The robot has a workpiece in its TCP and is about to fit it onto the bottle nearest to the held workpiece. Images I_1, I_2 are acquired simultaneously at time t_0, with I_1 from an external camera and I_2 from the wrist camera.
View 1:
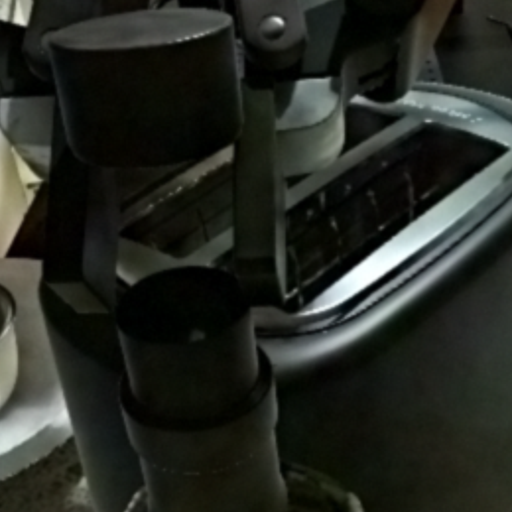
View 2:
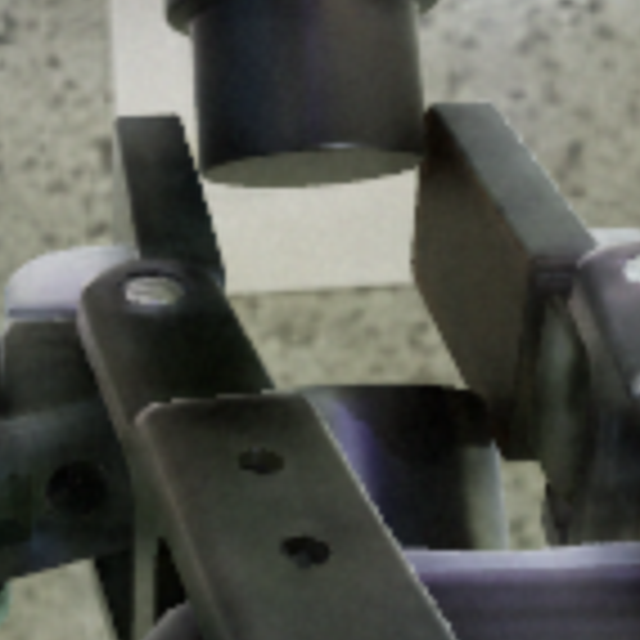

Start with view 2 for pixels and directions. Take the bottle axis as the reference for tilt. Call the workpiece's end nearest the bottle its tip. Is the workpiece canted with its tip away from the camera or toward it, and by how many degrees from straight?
Tip away from the camera, 7.4°
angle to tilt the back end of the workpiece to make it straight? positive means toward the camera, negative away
-7.4°
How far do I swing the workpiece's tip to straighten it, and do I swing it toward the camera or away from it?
7.4°, toward the camera
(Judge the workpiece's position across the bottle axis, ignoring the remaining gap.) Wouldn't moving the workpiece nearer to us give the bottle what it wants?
No
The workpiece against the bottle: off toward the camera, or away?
toward the camera
